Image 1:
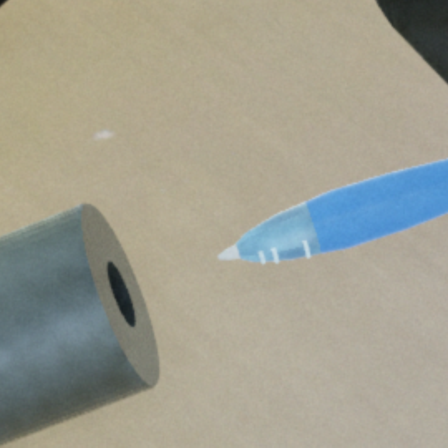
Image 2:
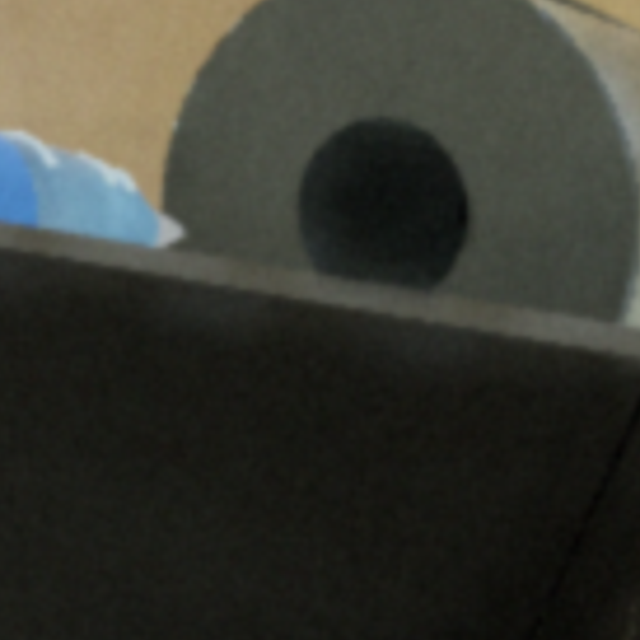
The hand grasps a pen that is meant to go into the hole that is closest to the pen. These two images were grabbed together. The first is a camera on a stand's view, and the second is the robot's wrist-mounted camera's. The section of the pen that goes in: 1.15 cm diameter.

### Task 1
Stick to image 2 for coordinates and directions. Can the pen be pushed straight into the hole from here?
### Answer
Not yet. Swing the pen's back end 9° to the near side, pivoting on its leading end. Shift the pen 2.0 mm toward the top of the picture and 6.1 mm to the near side. Then guide it straight in.
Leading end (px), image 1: (218, 257)
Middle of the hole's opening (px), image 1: (121, 294)
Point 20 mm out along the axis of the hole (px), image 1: (219, 255)
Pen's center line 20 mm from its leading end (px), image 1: (318, 226)
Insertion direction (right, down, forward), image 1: [-0.93, 0.37, 0.08]
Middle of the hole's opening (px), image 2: (380, 210)
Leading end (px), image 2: (178, 231)
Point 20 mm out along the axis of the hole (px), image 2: (254, 202)
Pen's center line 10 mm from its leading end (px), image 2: (75, 226)
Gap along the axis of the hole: 18.6 mm
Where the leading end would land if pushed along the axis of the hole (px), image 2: (302, 235)
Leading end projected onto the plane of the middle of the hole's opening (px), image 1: (128, 292)

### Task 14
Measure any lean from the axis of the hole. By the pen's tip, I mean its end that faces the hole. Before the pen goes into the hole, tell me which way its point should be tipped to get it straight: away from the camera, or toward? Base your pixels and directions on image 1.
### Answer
Away

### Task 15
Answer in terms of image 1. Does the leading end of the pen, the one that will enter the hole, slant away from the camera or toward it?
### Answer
toward
